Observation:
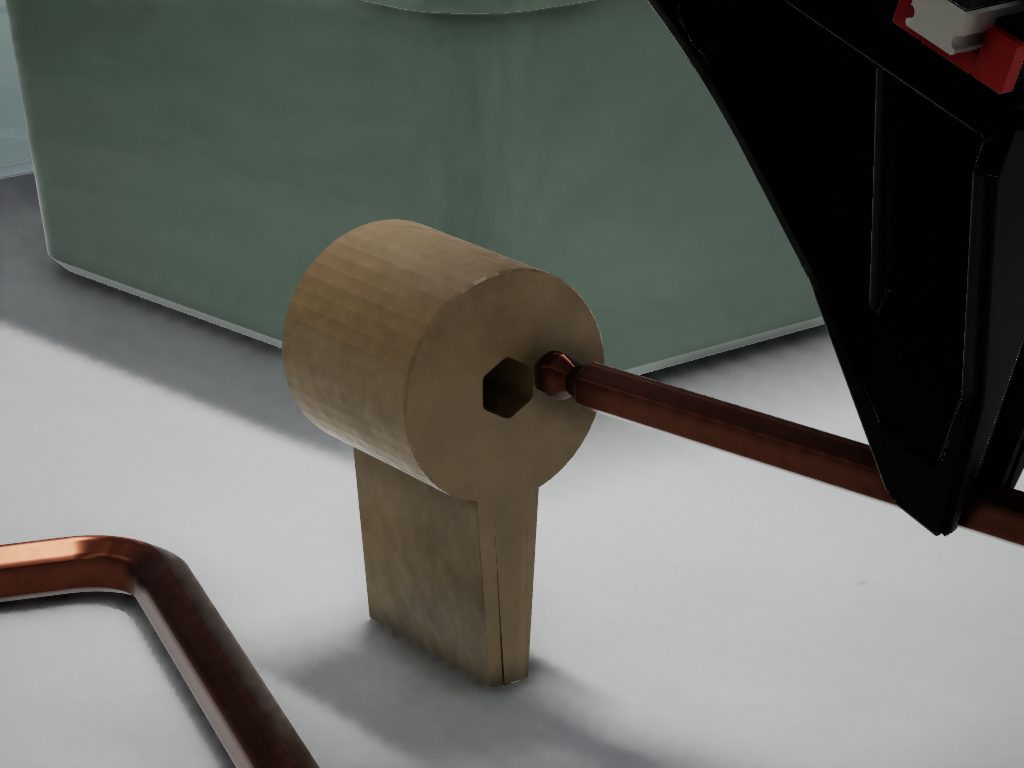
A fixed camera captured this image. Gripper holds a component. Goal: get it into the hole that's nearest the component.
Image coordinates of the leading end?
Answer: (542, 370)

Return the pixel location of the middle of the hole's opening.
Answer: (507, 387)

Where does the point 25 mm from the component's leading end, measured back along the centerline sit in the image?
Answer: (642, 401)

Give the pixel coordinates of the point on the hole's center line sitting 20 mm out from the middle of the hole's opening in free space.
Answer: (574, 417)

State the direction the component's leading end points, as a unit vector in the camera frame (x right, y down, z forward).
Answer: [-0.67, -0.21, 0.71]

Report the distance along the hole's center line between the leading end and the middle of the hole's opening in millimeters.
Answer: 2.5 mm

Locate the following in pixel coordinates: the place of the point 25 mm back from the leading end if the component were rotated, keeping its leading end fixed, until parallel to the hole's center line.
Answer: (627, 406)

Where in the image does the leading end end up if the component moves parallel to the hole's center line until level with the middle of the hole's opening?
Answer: (534, 366)

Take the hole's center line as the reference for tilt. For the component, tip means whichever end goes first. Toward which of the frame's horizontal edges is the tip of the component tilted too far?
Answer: Toward the bottom edge

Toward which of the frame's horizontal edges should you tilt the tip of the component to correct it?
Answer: Toward the top edge

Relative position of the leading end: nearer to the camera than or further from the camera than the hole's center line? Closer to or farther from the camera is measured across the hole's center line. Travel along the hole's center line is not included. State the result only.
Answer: further

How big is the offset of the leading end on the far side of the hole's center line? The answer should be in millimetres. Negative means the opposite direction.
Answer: 3.5

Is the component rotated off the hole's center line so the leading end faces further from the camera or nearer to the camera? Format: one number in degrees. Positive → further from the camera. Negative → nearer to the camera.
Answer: -6

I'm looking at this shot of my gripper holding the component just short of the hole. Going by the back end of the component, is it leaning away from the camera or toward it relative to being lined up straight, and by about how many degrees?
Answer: Away from the camera, 6°
